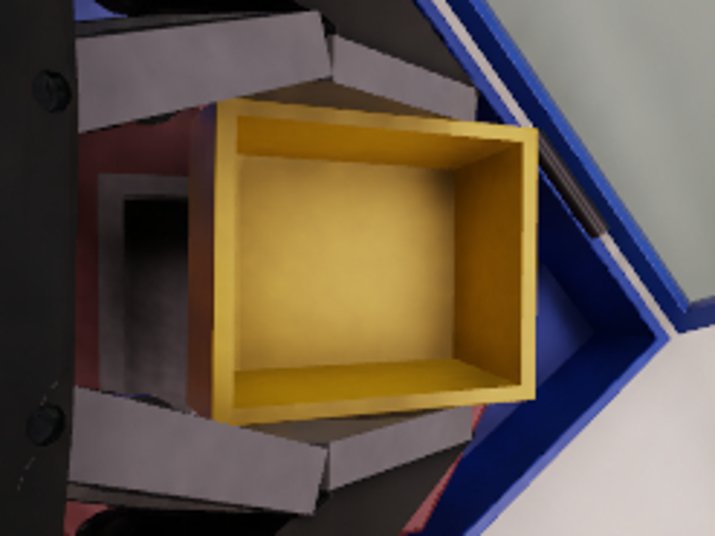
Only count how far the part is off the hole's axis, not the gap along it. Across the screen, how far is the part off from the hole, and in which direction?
3.9 mm to the right

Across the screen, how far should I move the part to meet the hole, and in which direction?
3.9 mm to the left

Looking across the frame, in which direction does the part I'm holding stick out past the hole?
To the right.

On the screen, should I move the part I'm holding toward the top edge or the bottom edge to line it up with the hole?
bottom

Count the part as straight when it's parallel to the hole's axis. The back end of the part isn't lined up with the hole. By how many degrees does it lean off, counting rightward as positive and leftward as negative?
-3.7°
